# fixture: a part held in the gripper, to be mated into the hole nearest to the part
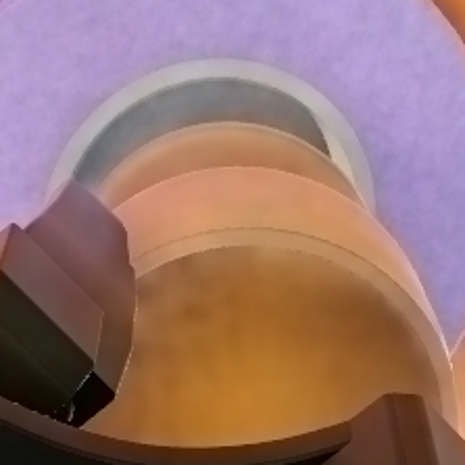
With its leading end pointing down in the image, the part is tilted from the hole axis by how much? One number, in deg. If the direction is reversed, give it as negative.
1
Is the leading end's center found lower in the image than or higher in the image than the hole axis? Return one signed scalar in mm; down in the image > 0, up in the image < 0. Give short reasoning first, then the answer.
Leading end at [225, 269], hole at [210, 226]
Gap along the axis ≈ 10.6 mm
Pushed straight in, it lands at [208, 245]
Its miss has a component of 18.8 px down in the image
Scale that way ≈ 6.52 px/mm
Offset = 18.8 / 6.52 = 2.9 mm
Final answer: 2.9
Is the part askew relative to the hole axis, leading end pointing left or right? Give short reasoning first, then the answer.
Leading end at [225, 269]
50 mm back along its center line: [243, 411]
If it were straight, that would be at [332, 417]
The difference has a component of 87.0 px left
At about 8.68 px/mm, that's 87.0 / 8.68 = 10.0 mm
Its tail end leans asin(10.0 / 50) = 12° that way, so its leading end points right
Final answer: right
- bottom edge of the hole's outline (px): [207, 368]
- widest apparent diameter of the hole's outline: 307 px
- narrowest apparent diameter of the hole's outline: 281 px
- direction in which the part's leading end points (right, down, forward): [0.03, -0.29, 0.96]
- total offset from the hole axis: 2.9 mm
